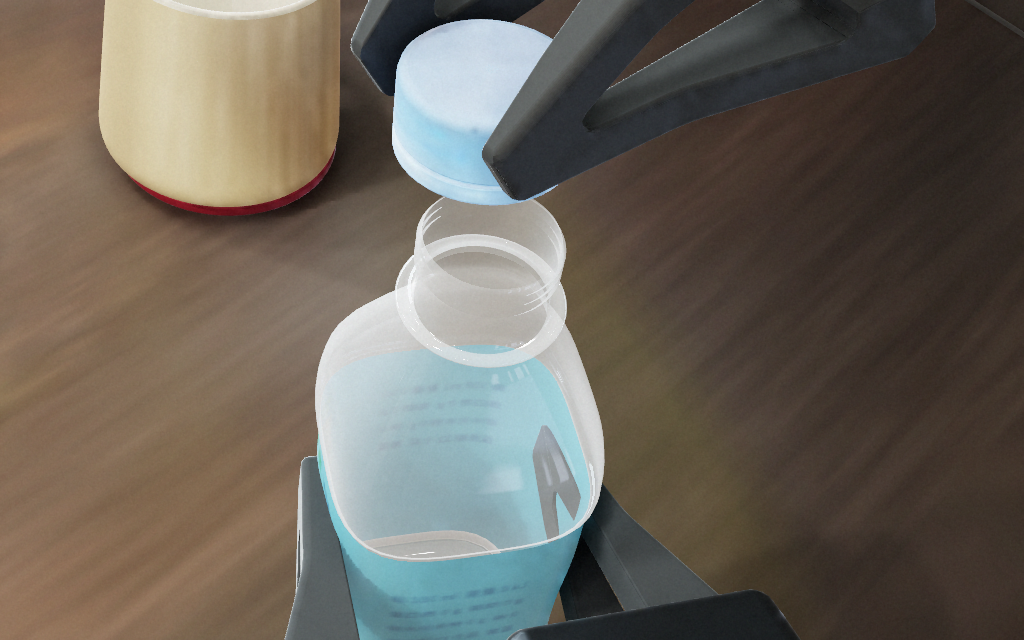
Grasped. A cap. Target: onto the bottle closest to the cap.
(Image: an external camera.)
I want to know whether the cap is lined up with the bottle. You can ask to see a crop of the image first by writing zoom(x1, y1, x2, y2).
zoom(290, 0, 620, 330)
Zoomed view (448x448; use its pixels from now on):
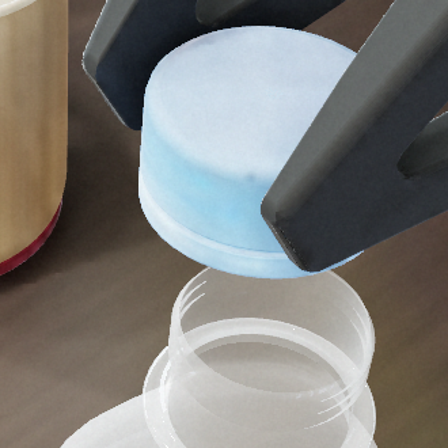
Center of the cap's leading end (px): x=262, y=198
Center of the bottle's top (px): x=275, y=322
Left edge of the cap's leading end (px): x=139, y=179
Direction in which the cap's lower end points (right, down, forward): [-0.10, 0.69, 0.71]
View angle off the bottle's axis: 45 degrees
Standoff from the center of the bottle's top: 20 mm
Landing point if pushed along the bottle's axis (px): x=242, y=312
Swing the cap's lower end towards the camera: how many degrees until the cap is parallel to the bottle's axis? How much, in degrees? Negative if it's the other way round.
-3
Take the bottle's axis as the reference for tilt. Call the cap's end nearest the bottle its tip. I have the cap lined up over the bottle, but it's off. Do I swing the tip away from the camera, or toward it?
Away from the camera.
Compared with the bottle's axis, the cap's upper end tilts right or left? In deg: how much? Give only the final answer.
3 degrees left
